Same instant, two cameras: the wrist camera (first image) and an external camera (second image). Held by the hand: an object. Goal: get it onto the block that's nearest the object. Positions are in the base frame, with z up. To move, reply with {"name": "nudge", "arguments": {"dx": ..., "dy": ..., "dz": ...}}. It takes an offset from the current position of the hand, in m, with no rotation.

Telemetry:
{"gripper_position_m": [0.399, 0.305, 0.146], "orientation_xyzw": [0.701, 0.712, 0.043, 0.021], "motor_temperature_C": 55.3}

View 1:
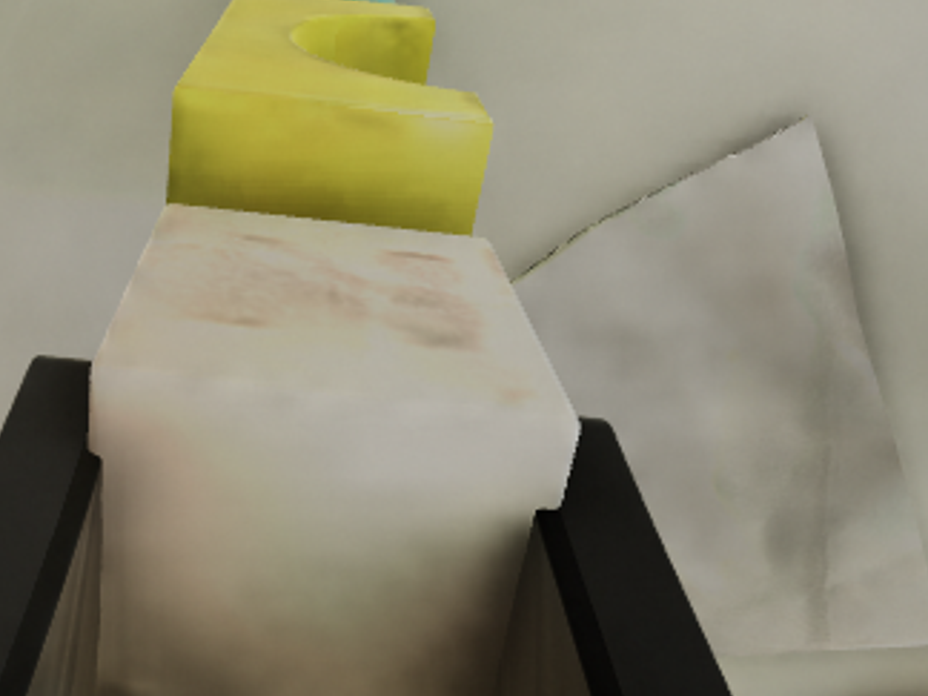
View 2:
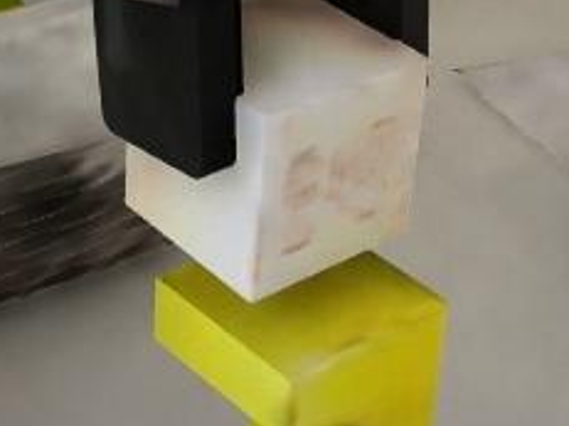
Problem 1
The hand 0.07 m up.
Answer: {"name": "nudge", "arguments": {"dx": 0.000, "dy": 0.000, "dz": 0.070}}
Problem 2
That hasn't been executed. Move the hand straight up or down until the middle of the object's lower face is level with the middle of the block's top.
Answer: {"name": "nudge", "arguments": {"dx": 0.000, "dy": 0.000, "dz": -0.008}}
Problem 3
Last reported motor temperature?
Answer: 55.3 C
